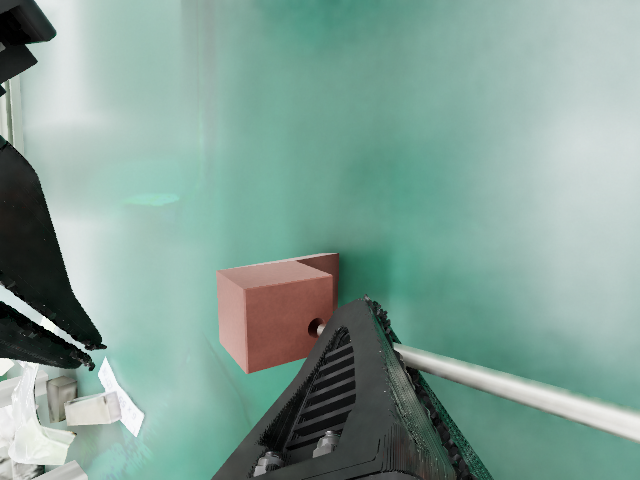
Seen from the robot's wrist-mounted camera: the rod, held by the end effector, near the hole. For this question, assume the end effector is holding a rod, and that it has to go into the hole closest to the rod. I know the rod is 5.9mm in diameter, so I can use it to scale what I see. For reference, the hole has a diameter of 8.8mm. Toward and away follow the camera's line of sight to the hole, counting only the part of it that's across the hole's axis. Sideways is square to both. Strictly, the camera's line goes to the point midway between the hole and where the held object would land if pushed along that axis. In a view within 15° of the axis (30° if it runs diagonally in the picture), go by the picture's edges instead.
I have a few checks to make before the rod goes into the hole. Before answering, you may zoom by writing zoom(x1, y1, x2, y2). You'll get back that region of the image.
zoom(280, 280, 380, 380)
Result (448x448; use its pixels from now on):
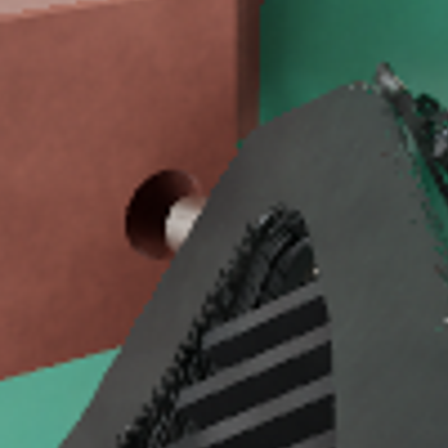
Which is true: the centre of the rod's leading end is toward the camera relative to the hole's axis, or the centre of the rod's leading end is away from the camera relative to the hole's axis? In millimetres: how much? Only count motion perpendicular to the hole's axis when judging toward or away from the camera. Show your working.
Leading end at [189, 225], hole at [165, 214]
Gap along the axis ≈ 1.6 mm
Pushed straight in, it lands at [180, 219]
Its miss has a component of 15.8 px away from the camera
Scale that way ≈ 8.42 px/mm
Offset = 15.8 / 8.42 = 1.9 mm
So: 1.9 mm away
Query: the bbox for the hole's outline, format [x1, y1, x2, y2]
[124, 168, 204, 260]
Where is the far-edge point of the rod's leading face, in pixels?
[212, 239]
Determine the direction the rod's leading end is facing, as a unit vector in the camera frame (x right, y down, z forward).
[-0.53, 0.04, 0.85]
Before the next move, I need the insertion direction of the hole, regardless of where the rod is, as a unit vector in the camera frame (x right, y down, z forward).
[-0.52, -0.13, 0.84]
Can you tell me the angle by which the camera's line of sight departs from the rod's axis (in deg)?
34
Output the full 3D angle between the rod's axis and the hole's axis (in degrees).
10
